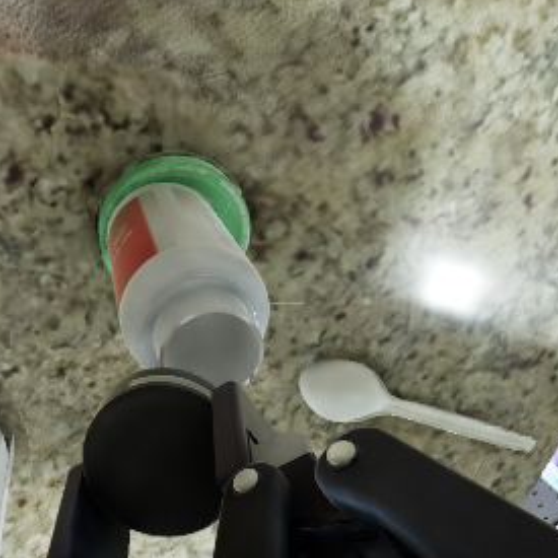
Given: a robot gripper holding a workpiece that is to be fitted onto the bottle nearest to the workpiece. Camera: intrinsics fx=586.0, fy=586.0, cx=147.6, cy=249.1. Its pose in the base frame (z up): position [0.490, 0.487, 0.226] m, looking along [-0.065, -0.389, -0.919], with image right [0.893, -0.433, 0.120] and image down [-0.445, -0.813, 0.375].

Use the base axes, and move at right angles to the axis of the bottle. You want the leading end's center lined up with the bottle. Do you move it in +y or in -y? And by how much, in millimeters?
+y, 2.6 mm

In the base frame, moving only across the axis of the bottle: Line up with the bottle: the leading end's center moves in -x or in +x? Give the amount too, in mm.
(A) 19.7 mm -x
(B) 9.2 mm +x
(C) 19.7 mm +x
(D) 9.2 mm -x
C

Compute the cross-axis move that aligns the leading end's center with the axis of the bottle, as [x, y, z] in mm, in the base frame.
[19.7, 2.6, 0.0]

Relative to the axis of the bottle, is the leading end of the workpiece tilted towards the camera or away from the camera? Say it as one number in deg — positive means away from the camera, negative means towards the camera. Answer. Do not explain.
16

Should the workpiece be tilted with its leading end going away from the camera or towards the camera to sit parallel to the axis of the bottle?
towards

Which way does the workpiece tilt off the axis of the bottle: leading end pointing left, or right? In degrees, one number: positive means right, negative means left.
10

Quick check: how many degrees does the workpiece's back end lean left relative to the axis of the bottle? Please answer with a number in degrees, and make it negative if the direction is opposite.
10

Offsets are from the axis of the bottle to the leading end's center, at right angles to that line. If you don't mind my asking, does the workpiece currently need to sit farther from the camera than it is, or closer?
closer

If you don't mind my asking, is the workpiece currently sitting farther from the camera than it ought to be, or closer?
farther

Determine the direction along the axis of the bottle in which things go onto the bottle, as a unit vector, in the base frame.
[0.00, 0.00, -1.00]
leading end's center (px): (166, 437)
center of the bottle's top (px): (212, 356)
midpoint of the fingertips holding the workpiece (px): (171, 449)
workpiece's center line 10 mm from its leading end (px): (162, 457)
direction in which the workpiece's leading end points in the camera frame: [0.12, -0.17, 0.98]
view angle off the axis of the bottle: 35°
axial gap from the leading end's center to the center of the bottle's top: 20.7 mm
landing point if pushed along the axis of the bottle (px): (156, 391)
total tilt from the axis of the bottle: 18°
